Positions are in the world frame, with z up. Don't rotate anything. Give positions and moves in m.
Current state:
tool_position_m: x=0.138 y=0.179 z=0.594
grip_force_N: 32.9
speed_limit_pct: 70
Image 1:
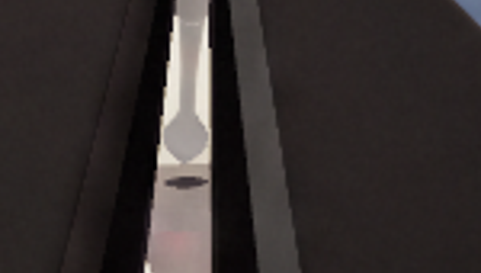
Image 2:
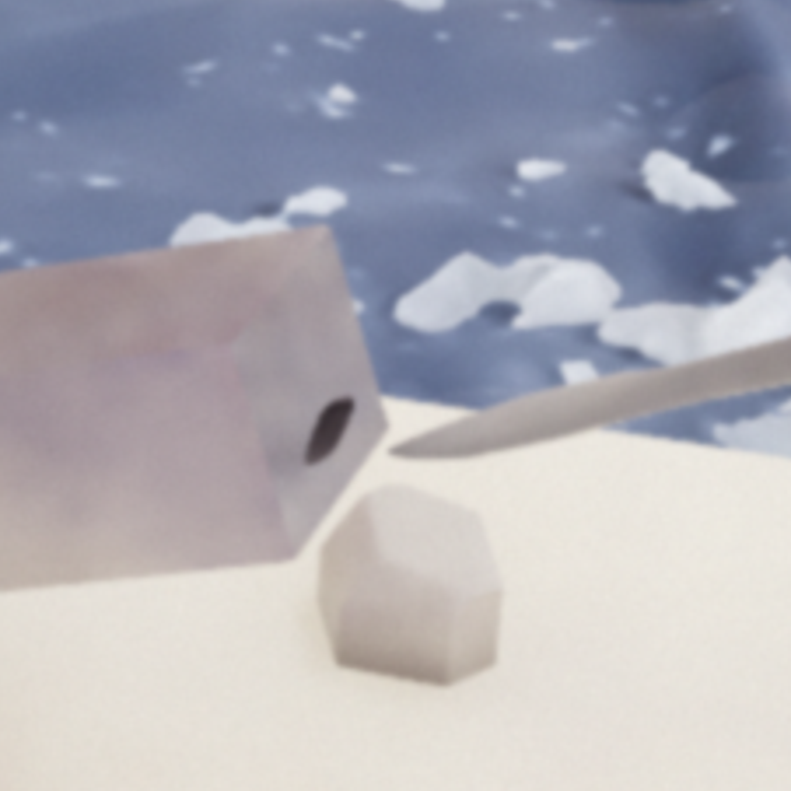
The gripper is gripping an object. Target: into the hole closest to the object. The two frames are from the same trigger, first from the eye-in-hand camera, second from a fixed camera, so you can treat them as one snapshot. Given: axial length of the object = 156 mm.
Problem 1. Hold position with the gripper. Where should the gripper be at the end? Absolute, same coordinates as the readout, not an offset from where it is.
x=0.138 y=0.179 z=0.594
